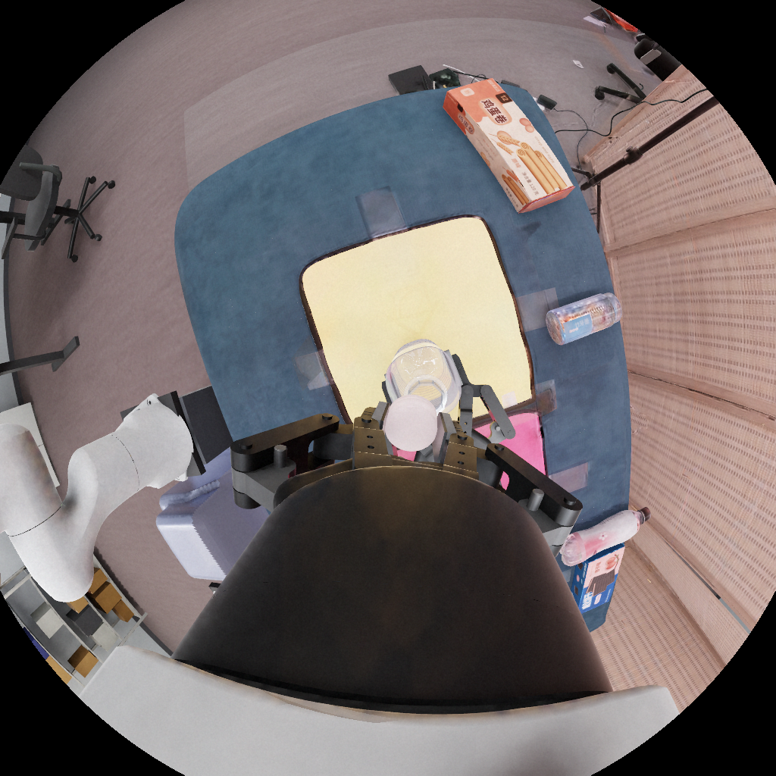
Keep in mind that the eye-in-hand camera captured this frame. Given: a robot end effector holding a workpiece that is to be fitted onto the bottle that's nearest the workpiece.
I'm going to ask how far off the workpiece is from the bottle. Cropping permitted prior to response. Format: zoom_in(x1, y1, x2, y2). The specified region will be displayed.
zoom_in(360, 350, 490, 480)
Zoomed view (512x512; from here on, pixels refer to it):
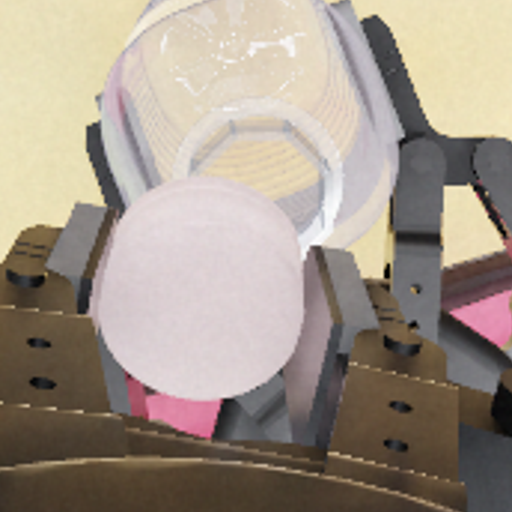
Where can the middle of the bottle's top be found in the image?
[261, 204]
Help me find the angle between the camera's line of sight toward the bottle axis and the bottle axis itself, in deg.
15°
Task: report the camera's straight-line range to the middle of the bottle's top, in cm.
20.3 cm
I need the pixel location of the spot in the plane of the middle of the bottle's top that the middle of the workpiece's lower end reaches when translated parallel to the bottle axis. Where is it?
[205, 246]
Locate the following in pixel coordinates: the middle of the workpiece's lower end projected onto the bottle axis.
[264, 221]
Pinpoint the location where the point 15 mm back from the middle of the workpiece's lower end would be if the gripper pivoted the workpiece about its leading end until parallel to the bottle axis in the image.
[205, 295]
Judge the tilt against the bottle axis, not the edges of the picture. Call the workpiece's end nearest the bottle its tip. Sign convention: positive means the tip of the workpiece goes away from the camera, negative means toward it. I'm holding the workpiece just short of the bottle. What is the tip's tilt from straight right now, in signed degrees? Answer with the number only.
-10
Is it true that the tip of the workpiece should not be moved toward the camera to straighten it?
Yes
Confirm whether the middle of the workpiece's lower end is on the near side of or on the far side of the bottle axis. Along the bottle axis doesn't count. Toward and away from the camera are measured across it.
far side
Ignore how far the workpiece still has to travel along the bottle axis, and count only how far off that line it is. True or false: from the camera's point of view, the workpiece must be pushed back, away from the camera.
False
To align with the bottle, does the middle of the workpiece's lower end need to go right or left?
right
